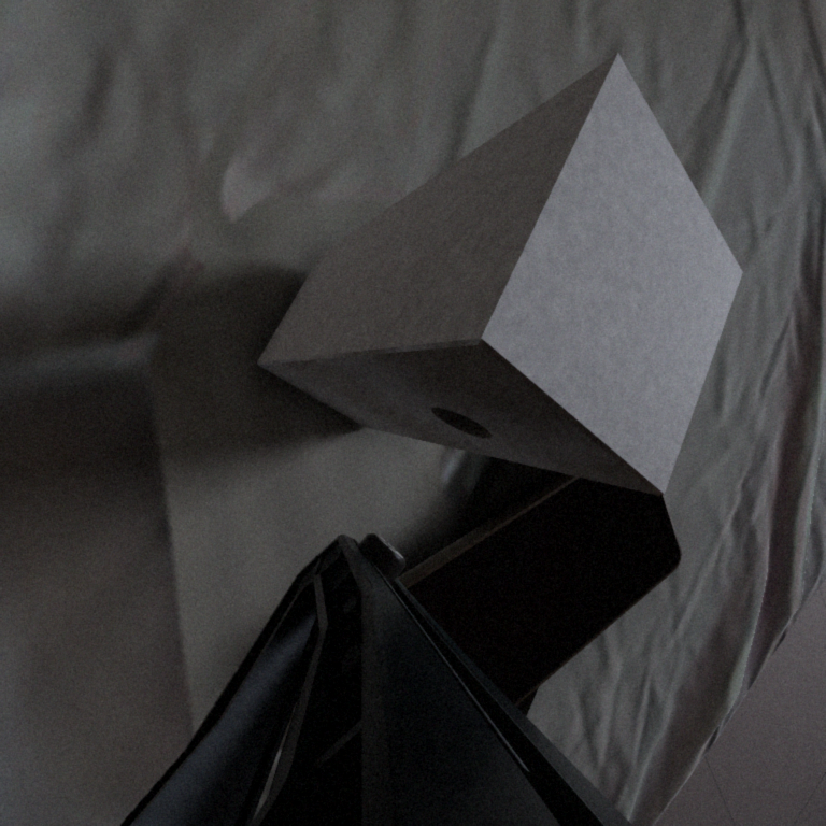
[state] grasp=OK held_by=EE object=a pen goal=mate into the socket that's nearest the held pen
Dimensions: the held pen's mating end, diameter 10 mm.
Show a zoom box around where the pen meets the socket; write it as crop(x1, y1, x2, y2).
crop(280, 360, 520, 600)
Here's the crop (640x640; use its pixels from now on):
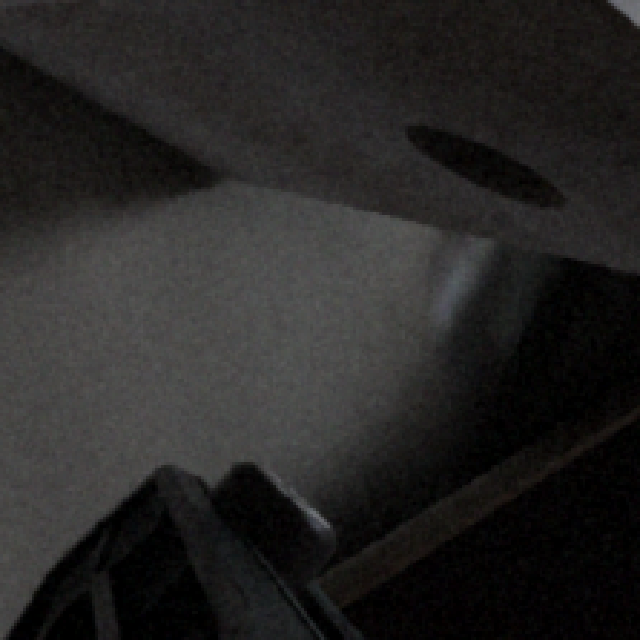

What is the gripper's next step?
Swing the pen's tail end 14.1 degrees right, pivoting on its leading end. Shift the pen 2 mm right and 2 mm to the far side. Then push it straight in.
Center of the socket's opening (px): (483, 167)
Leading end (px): (293, 495)
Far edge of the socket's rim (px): (475, 183)
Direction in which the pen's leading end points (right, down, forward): [0.64, -0.74, 0.18]
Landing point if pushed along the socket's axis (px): (458, 149)
